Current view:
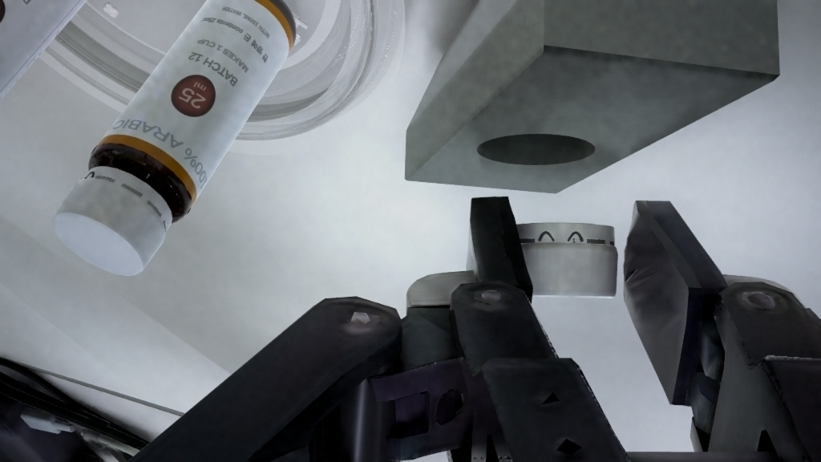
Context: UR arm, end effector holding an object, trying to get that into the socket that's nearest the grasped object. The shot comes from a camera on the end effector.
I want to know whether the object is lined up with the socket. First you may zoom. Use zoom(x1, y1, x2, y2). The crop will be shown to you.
zoom(440, 50, 760, 370)
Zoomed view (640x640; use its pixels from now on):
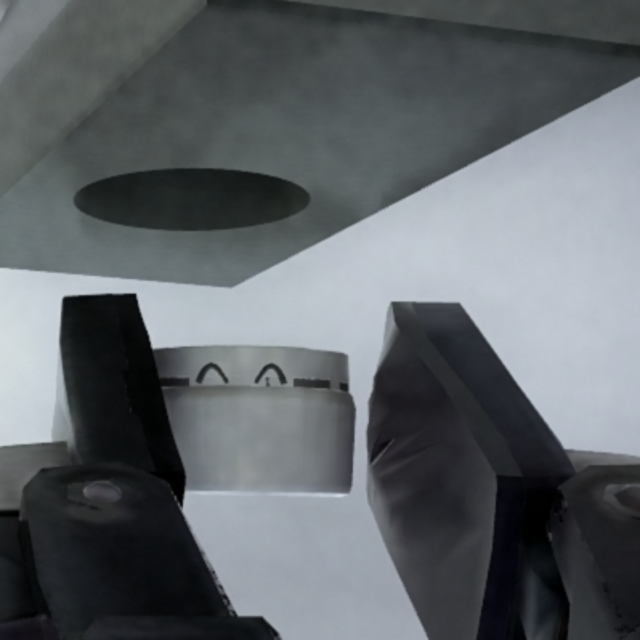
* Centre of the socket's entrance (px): [190, 201]
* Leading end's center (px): [239, 354]
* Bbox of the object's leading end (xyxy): [132, 345, 347, 362]
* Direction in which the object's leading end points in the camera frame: [0.02, -1.00, 0.07]
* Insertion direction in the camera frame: [0.03, -0.98, 0.18]
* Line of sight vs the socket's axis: 75°
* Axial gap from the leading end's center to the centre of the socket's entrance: 15.5 mm
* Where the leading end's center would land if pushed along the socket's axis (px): [239, 199]
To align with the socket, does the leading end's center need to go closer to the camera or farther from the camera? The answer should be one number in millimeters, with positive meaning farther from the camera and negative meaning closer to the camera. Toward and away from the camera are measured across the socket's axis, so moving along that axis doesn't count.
0.6
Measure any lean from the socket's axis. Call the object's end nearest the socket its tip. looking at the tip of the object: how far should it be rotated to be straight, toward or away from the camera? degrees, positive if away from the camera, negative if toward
+6°
